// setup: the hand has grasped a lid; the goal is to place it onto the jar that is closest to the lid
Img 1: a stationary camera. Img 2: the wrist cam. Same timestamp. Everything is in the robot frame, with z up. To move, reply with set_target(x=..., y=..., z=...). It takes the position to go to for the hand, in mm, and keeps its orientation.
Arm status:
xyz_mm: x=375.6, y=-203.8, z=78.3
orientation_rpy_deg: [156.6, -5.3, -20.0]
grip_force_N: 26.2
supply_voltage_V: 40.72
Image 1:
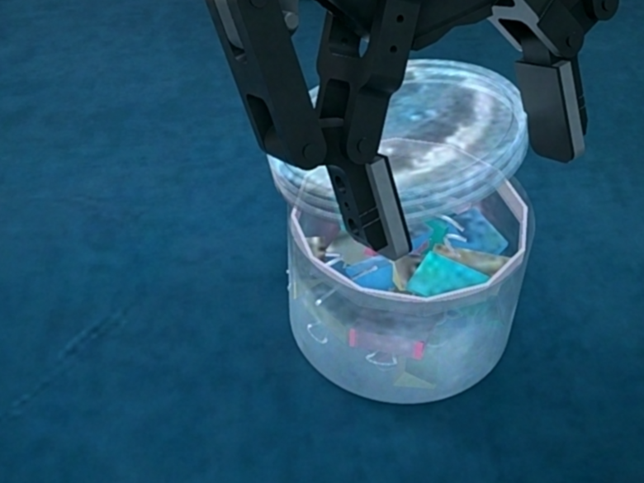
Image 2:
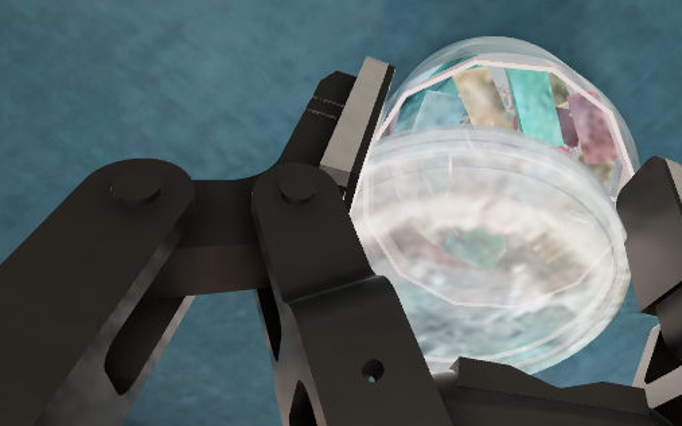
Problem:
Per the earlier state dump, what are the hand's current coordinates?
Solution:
x=375.6, y=-203.8, z=78.3
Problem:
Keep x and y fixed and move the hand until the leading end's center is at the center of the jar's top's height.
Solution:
set_target(x=375.6, y=-203.8, z=61.9)
